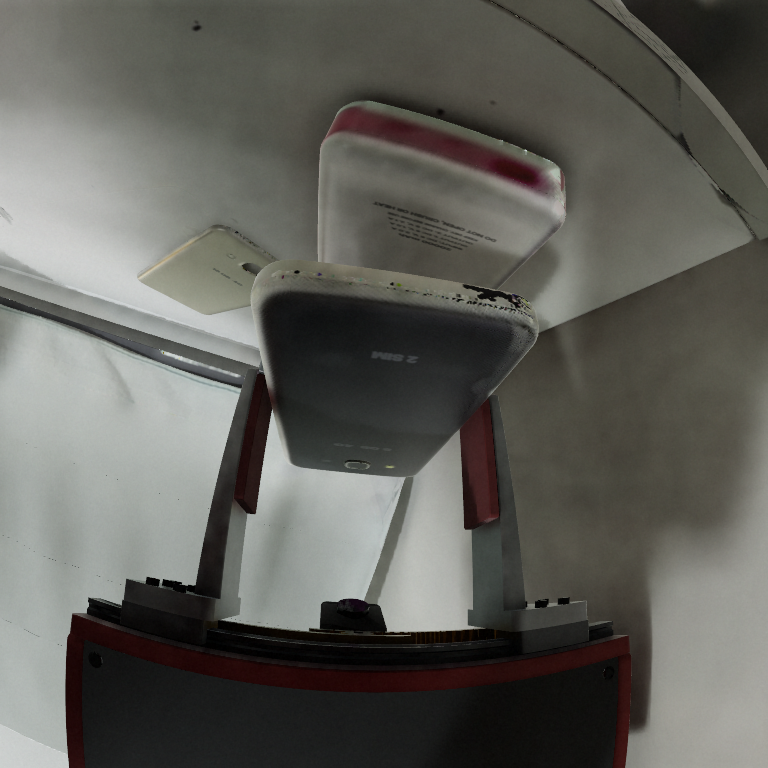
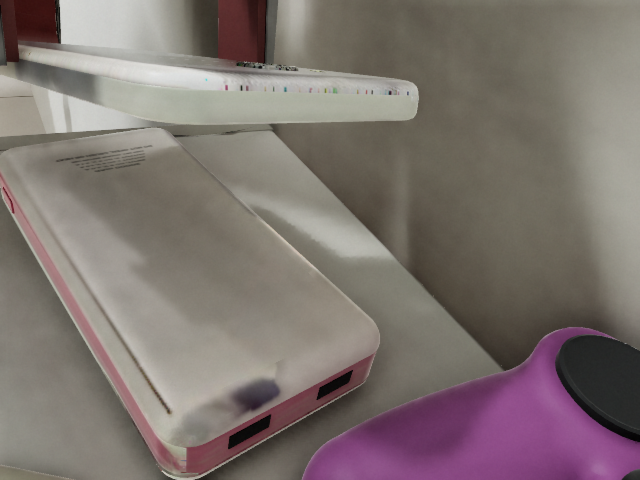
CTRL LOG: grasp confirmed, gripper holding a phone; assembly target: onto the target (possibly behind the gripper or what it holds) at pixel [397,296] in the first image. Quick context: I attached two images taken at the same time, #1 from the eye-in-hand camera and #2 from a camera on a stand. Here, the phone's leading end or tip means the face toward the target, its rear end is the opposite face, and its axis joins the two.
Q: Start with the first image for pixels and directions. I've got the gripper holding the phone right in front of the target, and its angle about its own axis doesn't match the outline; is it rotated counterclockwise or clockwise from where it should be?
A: It's rotated 2° counterclockwise from where it should be.

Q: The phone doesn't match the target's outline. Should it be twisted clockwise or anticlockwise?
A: clockwise

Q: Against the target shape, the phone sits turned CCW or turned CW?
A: CCW

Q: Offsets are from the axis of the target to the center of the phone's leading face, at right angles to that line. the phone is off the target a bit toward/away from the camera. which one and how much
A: toward, 3.2 mm

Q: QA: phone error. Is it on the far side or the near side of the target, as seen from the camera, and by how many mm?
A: Near side, 3.2 mm

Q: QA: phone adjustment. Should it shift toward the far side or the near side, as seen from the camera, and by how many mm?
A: Far side, 3.2 mm

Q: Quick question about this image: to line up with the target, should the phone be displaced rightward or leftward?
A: It should be displaced rightward.

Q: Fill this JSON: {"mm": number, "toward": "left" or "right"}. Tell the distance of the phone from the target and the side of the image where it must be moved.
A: {"mm": 1.3, "toward": "right"}

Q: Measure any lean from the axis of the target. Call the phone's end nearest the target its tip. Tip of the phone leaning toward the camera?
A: No

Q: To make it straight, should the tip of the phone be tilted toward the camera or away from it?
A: The tip should be tilted 16° toward the camera.

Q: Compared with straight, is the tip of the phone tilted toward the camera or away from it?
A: The tip is tilted 16° away from the camera.

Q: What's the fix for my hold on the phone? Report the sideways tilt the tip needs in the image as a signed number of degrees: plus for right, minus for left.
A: 9°
